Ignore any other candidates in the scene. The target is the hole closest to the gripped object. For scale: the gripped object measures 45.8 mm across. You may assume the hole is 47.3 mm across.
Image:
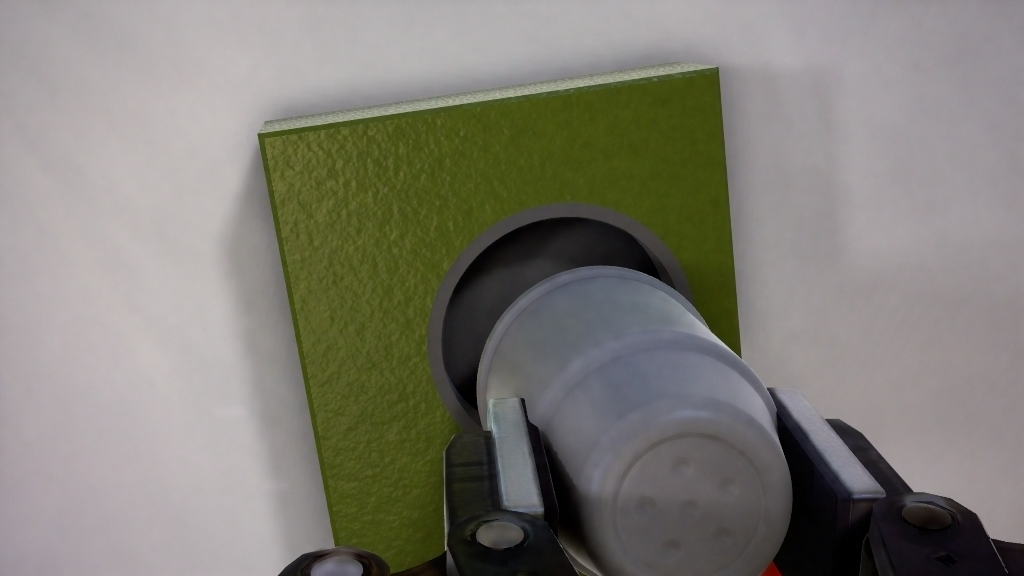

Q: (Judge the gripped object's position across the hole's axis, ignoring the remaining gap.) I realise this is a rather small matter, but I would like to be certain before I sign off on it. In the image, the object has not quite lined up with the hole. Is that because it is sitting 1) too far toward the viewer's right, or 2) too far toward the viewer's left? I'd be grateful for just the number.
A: 1

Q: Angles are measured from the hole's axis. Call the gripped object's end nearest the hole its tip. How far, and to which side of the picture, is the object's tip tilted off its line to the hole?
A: 4° to the right

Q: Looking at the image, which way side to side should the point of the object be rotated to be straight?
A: Left

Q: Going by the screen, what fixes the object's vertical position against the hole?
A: Bring it higher

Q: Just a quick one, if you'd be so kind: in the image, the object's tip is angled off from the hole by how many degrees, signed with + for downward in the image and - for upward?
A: +6°
